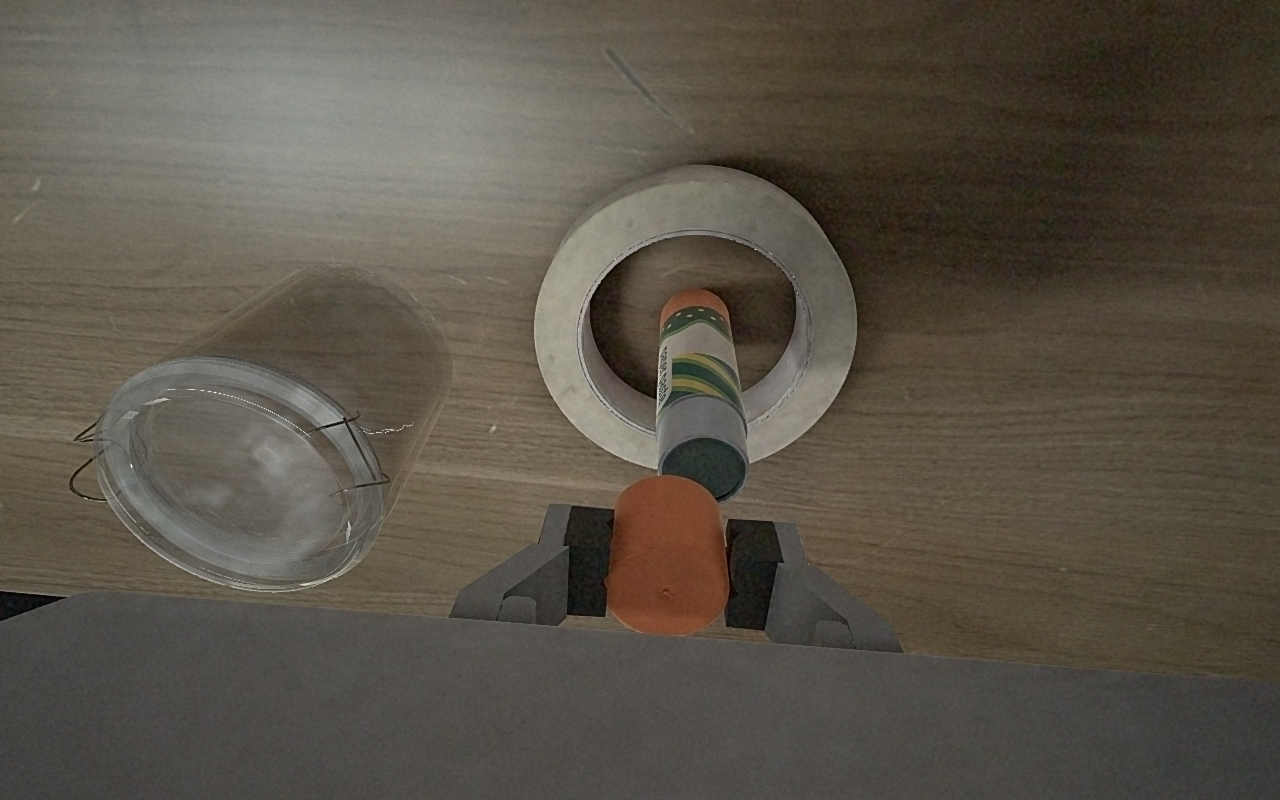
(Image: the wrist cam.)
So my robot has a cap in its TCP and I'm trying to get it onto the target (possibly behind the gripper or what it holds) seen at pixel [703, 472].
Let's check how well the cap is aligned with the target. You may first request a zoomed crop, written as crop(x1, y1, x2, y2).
crop(550, 340, 820, 610)
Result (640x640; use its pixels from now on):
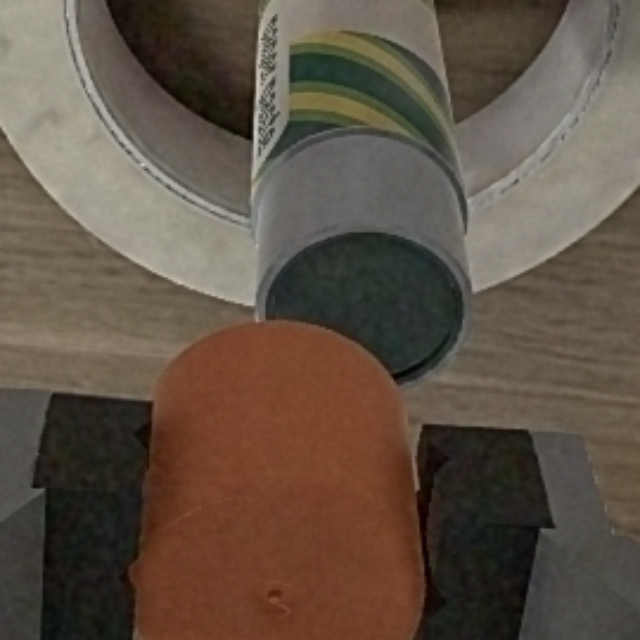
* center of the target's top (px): [364, 314]
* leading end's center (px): [275, 430]
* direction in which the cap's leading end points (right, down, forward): [0.04, -0.46, 0.89]
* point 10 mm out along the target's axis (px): [367, 371]
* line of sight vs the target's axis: 37.0°
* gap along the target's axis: 20.0 mm
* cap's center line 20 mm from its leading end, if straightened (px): [272, 578]
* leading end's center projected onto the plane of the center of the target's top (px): [277, 310]
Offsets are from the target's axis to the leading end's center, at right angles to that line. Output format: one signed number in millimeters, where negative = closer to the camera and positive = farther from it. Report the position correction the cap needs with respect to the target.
0.7
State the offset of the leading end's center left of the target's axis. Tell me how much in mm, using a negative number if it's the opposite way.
+9.6
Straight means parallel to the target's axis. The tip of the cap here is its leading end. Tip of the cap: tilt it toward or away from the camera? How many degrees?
Toward, 3.7°
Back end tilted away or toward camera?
toward
